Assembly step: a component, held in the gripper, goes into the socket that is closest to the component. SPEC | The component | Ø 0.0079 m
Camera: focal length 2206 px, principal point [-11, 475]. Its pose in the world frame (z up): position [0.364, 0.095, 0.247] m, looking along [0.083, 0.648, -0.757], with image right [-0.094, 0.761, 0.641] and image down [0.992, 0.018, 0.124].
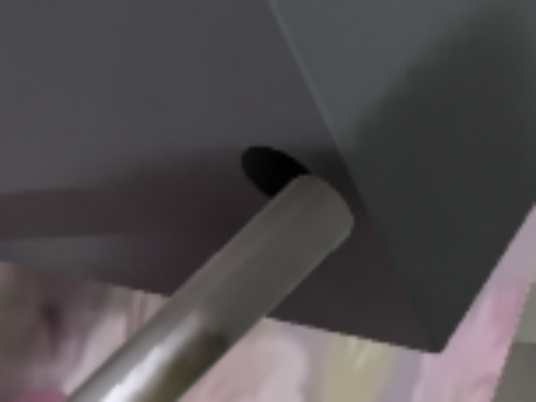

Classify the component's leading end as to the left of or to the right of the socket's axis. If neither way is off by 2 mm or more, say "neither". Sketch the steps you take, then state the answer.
Leading end at [323, 204], socket at [280, 178]
Gap along the axis ≈ 1.9 mm
Pushed straight in, it lands at [332, 191]
Its miss has a component of 50.4 px right
Scale that way ≈ 9.6 px/mm
Offset = 50.4 / 9.6 = 5.2 mm
So: right

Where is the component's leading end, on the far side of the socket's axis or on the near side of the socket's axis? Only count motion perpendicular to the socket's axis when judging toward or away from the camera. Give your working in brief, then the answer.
Leading end at [323, 204], socket at [280, 178]
Gap along the axis ≈ 1.9 mm
Pushed straight in, it lands at [332, 191]
Its miss has a component of 17.8 px to the near side
Scale that way ≈ 4.9 px/mm
Offset = 17.8 / 4.9 = 3.6 mm
So: near side

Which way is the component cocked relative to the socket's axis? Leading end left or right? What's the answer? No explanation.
right

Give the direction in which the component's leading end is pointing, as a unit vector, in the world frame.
[-0.69, 0.71, 0.12]

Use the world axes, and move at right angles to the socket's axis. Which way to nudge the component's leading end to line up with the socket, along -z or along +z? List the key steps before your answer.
Move right ≈ -5.2 mm, along [0.48, 0.61, 0.63]
Move to the far side ≈ 3.6 mm, along [0.39, 0.50, -0.77]
z: -5.2 × 0.63 + 3.6 × -0.77 = -6.0 mm
So: -z

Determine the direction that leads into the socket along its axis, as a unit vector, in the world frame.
[-0.79, 0.61, 0.00]

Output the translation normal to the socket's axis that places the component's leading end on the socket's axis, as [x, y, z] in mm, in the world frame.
[-1.1, -1.4, -6.1]

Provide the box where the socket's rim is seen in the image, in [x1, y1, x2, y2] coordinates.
[241, 145, 321, 210]

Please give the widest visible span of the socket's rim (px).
91 px

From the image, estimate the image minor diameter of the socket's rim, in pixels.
46 px

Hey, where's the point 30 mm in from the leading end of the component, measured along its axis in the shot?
[130, 391]

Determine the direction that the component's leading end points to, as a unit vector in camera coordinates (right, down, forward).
[0.69, -0.66, 0.32]

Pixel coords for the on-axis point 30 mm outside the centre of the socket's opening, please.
[132, 394]
